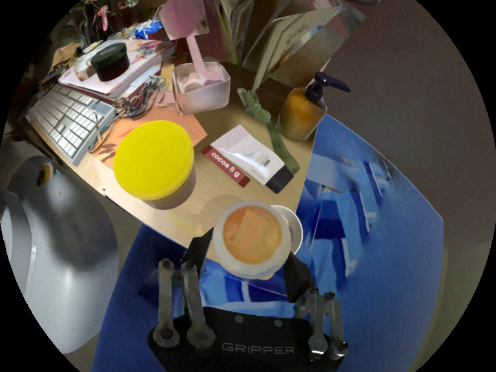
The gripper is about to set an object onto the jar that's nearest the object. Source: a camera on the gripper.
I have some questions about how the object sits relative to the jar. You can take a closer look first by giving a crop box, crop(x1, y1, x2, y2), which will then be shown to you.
crop(140, 170, 340, 370)
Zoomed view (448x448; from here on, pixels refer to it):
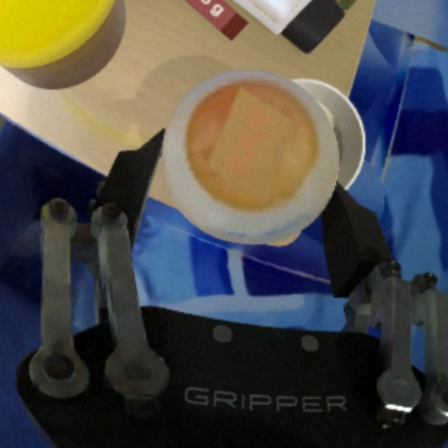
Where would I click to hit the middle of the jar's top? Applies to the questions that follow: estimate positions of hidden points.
(307, 142)
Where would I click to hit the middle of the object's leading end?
(246, 159)
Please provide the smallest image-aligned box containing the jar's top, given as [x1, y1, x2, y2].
[243, 79, 365, 206]
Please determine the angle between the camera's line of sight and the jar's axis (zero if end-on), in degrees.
20
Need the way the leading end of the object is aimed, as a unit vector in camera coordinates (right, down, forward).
[-0.22, 0.46, 0.86]
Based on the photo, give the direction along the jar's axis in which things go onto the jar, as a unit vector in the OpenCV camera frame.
[-0.18, 0.35, 0.92]
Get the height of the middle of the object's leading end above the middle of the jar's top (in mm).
14.6
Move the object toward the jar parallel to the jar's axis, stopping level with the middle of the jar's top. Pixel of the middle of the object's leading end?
(240, 160)
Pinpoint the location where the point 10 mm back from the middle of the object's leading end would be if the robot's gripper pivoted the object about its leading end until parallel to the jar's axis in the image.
(251, 158)
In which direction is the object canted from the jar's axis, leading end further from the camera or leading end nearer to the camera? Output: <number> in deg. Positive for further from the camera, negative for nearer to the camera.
-4
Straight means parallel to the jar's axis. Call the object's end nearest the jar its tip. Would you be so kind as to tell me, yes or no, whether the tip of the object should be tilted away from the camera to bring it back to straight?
Yes
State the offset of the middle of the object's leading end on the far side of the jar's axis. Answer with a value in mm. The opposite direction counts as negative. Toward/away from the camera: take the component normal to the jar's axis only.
-32.8
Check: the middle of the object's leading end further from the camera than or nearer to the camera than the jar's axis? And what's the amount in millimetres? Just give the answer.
32.8 mm nearer
